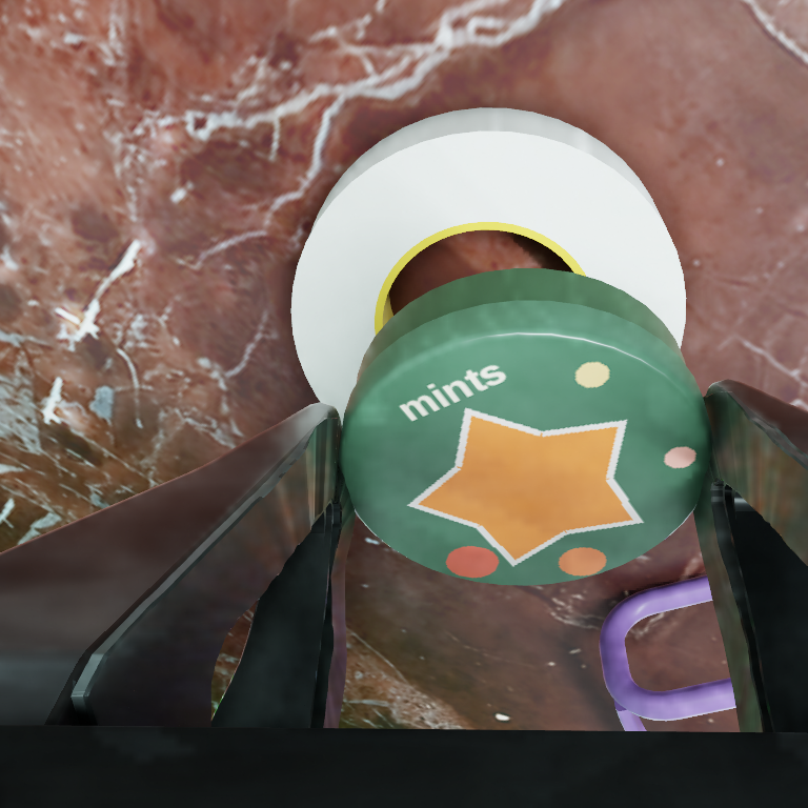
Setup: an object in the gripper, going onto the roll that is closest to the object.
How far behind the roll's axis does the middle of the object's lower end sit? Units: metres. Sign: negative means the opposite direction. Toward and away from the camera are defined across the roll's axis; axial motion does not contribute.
-0.0088
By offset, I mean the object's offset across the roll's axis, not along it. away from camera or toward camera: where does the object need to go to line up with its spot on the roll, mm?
away from camera, 8.8 mm
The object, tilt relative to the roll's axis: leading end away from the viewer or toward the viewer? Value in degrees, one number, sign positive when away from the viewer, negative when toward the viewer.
-11
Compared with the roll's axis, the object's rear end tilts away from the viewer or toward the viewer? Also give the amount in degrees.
away, 11°
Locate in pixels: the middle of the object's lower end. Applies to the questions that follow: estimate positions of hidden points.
(518, 400)
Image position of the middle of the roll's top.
(485, 327)
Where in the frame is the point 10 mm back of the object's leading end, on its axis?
(521, 451)
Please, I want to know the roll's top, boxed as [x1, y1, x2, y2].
[292, 130, 684, 483]
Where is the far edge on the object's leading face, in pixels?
(521, 507)
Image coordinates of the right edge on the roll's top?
(686, 317)
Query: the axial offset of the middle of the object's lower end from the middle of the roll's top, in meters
0.0399 m
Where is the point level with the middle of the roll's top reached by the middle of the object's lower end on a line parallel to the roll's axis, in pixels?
(509, 282)
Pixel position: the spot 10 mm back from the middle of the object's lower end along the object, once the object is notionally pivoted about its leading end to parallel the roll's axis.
(521, 440)
